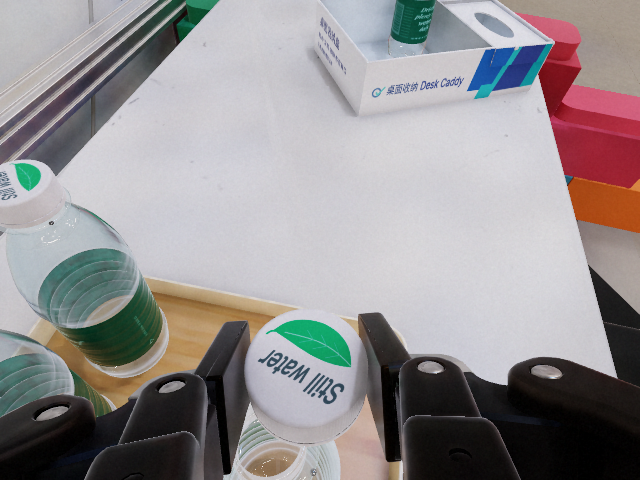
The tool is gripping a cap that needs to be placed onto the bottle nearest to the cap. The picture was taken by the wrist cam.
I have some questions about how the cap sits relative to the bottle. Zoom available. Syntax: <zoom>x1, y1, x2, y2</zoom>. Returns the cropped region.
<zoom>180, 230, 430, 480</zoom>
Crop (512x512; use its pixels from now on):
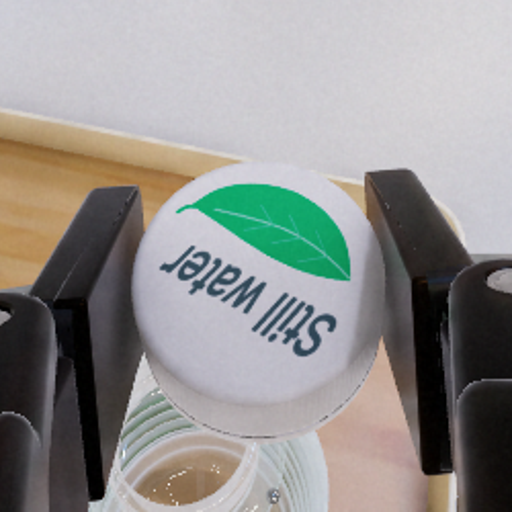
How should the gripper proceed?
Tilt the cap's rear end 4 degrees to the right and 2 degrees toward the bottom of the picture, pivoting on its lower end. Move the cap 11.5 mm to the left and 8.9 mm toward the bottom of the picture. Then push it straight on.
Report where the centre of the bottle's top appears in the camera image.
x=180, y=424
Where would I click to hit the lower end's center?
x=262, y=314
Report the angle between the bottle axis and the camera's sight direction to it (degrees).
12 degrees
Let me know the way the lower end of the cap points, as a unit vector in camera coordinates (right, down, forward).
[0.01, 0.65, 0.76]
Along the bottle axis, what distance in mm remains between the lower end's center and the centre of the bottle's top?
Hard to tell from nearly end-on: about 23 to 38 mm. A side view would settle it.
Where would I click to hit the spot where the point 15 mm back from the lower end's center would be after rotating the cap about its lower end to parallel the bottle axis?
x=267, y=274
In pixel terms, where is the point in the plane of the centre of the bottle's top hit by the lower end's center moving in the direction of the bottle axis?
x=255, y=366
